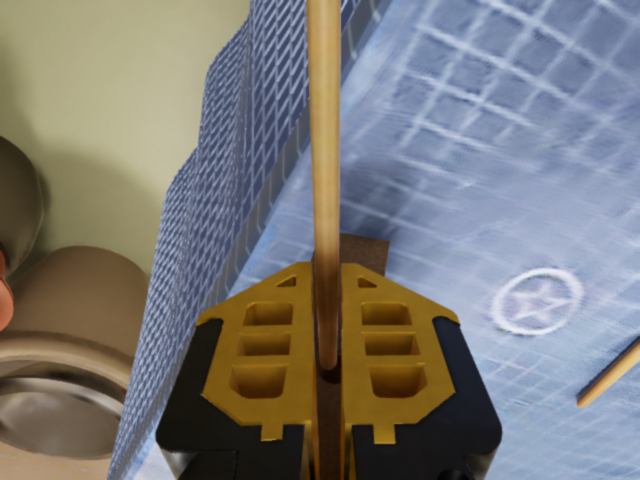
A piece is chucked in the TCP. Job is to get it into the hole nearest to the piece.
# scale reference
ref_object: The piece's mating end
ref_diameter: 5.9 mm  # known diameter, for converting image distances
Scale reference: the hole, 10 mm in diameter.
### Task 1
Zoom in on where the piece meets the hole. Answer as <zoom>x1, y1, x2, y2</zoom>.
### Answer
<zoom>280, 310, 390, 420</zoom>
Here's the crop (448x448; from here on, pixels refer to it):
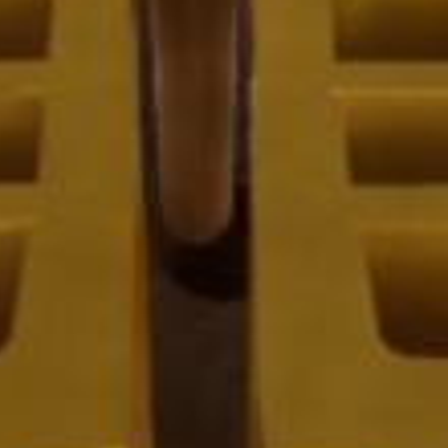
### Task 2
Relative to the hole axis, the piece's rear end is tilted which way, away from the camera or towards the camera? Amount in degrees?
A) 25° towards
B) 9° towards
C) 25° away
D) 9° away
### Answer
D
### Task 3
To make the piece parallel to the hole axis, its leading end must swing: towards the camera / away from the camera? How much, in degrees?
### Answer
9° away
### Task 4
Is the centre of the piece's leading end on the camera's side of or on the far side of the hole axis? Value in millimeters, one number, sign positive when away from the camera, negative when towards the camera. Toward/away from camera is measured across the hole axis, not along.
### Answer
-0.5
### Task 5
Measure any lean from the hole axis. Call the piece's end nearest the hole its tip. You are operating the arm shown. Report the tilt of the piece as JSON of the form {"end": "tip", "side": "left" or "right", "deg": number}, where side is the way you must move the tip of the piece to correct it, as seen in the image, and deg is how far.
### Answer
{"end": "tip", "side": "left", "deg": 5}
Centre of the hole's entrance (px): [222, 240]
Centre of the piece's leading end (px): [197, 230]
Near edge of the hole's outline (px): [214, 301]
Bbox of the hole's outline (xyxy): [154, 182, 289, 300]
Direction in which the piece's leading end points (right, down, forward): [0.02, 0.79, 0.61]
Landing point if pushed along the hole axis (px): [195, 243]
